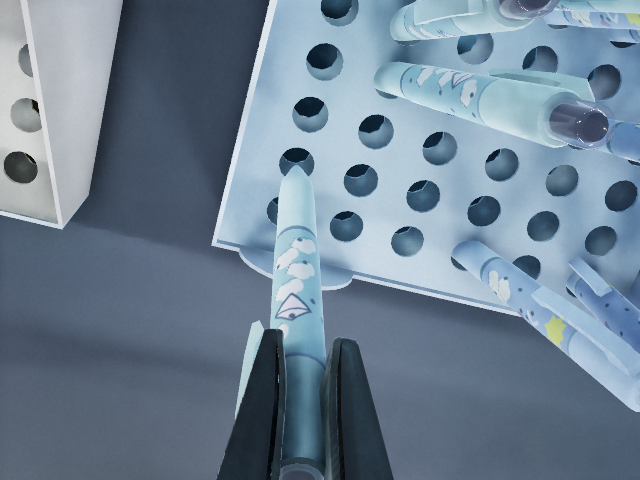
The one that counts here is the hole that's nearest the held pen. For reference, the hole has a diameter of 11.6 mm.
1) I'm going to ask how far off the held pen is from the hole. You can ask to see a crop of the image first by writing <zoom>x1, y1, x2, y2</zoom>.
<zoom>230, 120, 340, 230</zoom>
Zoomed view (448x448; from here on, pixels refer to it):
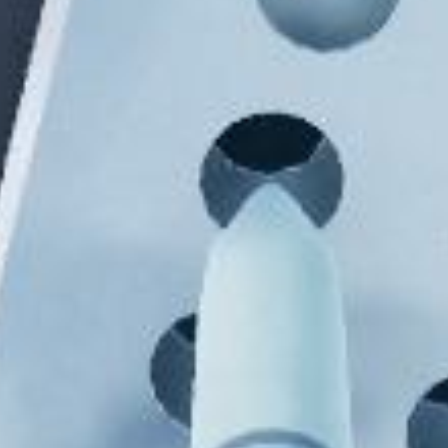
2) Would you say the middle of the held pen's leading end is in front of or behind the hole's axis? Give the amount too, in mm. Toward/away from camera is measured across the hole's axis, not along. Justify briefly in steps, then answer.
Leading end at (270,197), hole at (272,181)
Gap along the axis ≈ 11.1 mm
Pushed straight in, it lands at (271,157)
Its miss has a component of 24.1 px toward the viewer
Scale that way ≈ 11.99 px/mm
Offset = 24.1 / 11.99 = 2.0 mm
Final answer: 2.0 mm in front
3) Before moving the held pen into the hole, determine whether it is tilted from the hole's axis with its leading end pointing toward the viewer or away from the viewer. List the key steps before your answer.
Leading end at (270,197)
30 mm back along its center line: (270,364)
If it were straight, that would be at (270,324)
The difference has a component of 40.3 px away from the viewer
At about 13.94 px/mm, that's 40.3 / 13.94 = 2.9 mm
Its rear end leans asin(2.9 / 30) = 6° that way, so its leading end points toward the viewer
Final answer: Toward
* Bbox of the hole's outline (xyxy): [199, 111, 344, 250]
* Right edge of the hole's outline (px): (345,182)
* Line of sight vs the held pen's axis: 22 degrees
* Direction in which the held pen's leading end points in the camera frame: [-0.03, -0.47, 0.88]
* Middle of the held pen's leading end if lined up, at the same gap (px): (272,222)
